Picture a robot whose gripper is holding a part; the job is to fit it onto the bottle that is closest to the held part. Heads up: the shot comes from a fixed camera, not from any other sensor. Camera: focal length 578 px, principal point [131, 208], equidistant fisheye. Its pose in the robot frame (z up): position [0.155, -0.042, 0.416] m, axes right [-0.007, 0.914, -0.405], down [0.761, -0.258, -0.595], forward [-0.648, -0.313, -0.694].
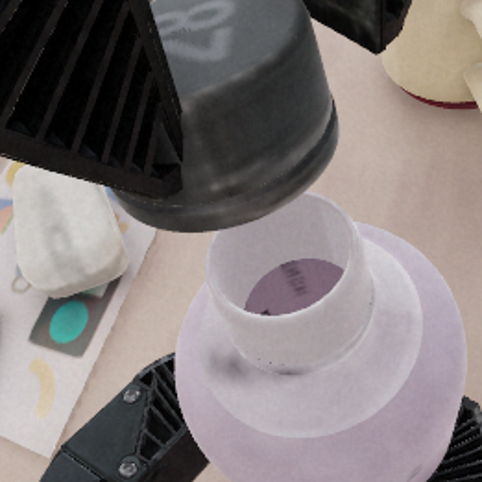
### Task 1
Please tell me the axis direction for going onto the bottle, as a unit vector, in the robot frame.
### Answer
[0.00, 0.00, -1.00]
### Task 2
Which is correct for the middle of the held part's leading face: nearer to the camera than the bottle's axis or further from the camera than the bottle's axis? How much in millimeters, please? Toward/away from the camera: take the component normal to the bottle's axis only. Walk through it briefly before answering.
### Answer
Bottom at [223, 147], bottle at [279, 251]
Gap along the axis ≈ 20.5 mm
Pushed straight on, it lands at [261, 236]
Its miss has a component of 21.6 px further from the camera
Scale that way ≈ 5.25 px/mm
Offset = 21.6 / 5.25 = 4.1 mm
=> Further, 4.1 mm
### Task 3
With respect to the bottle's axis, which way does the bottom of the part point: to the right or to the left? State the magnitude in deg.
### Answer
Left, 3°
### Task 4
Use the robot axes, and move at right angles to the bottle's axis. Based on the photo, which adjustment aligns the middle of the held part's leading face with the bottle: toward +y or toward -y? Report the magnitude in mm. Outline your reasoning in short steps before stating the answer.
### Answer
Move to the right ≈ 1.8 mm, along [-0.17, 0.99, 0.00]
Move further from the camera ≈ -4.1 mm, along [-0.99, -0.17, 0.00]
y: 1.8 × 0.99 + -4.1 × -0.17 = 2.5 mm
=> +y, 2.5 mm
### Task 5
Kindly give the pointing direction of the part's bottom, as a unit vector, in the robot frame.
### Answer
[0.13, -0.04, -0.99]
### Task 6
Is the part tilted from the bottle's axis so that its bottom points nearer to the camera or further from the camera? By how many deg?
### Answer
Nearer, 7°
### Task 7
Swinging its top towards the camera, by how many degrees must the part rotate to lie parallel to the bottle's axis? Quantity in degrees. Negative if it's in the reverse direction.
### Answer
7
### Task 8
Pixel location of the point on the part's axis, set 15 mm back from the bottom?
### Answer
[186, 49]
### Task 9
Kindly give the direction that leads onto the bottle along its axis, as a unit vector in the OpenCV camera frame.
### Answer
[0.41, 0.59, 0.69]
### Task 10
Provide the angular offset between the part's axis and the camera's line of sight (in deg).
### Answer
54°
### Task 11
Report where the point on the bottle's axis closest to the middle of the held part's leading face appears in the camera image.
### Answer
[244, 163]
